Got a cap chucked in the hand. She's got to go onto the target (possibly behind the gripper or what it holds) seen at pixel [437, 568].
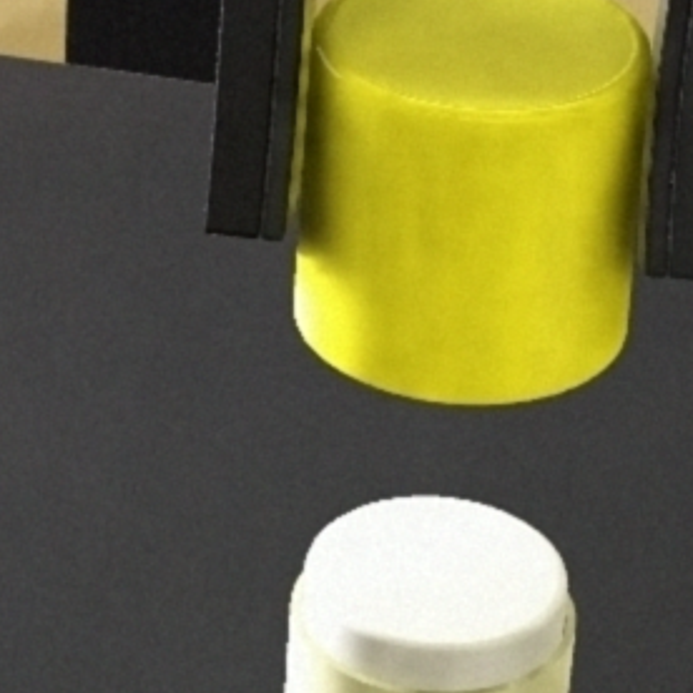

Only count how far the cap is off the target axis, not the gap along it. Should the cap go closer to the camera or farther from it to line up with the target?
Closer
